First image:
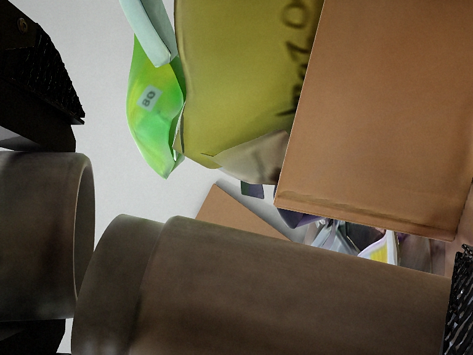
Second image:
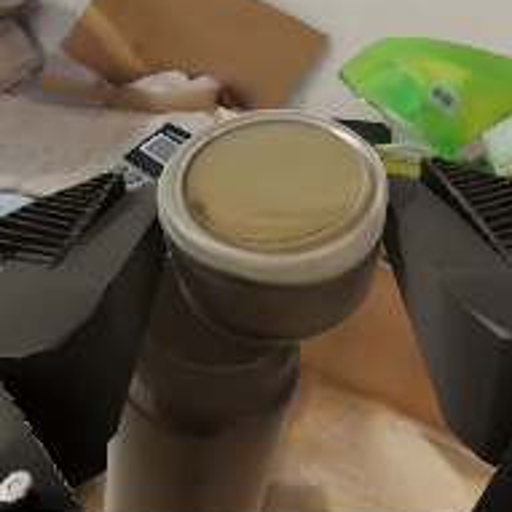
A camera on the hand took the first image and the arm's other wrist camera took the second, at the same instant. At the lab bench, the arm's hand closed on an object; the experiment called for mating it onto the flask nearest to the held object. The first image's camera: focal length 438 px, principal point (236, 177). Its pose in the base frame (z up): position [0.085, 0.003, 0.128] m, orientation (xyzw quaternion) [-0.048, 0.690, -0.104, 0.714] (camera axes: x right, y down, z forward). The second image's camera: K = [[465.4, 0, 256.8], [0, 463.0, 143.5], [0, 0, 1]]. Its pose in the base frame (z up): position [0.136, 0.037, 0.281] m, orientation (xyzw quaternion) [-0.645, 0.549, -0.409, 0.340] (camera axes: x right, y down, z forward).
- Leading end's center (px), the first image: (85, 233)
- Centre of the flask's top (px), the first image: (104, 287)
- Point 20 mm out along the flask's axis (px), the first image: (51, 275)
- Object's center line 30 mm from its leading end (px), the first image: (1, 233)
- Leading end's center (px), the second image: (276, 253)
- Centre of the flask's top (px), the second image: (216, 301)
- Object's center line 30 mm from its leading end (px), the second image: (272, 184)
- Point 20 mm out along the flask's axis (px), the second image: (224, 251)
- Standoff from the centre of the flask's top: 14.7 mm
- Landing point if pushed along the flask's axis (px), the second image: (268, 288)
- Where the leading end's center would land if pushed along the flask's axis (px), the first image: (122, 241)
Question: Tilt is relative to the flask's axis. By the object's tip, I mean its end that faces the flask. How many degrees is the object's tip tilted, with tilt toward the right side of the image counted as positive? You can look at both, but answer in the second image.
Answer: 11°
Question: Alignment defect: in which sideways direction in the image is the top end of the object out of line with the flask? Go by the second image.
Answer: Left
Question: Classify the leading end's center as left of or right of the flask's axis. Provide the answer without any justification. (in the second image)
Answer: Right
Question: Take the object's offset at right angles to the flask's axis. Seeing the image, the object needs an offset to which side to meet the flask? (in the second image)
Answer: The left
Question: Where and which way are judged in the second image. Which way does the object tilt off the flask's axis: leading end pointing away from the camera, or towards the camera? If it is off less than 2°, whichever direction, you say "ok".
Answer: Away
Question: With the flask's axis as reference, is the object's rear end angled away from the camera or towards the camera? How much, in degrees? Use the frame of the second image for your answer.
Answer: Towards, 14°
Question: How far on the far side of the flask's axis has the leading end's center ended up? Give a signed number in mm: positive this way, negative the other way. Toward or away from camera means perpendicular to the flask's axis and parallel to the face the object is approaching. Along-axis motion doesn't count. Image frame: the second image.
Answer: 10.2
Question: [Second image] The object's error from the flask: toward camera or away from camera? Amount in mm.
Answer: Away from camera, 10.2 mm.
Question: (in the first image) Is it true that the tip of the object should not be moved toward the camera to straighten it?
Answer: No
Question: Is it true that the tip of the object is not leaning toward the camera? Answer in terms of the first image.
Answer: Yes
